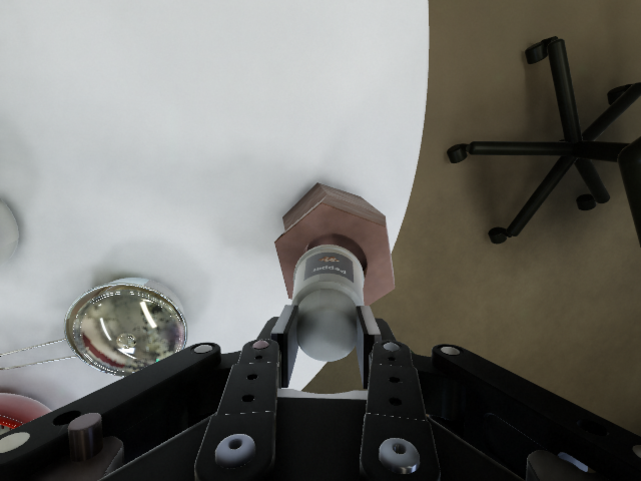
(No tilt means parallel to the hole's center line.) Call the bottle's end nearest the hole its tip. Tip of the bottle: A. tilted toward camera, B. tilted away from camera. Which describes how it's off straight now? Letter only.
B
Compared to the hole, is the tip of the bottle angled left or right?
Left.
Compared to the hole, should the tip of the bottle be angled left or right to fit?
Right.
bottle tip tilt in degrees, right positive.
-7
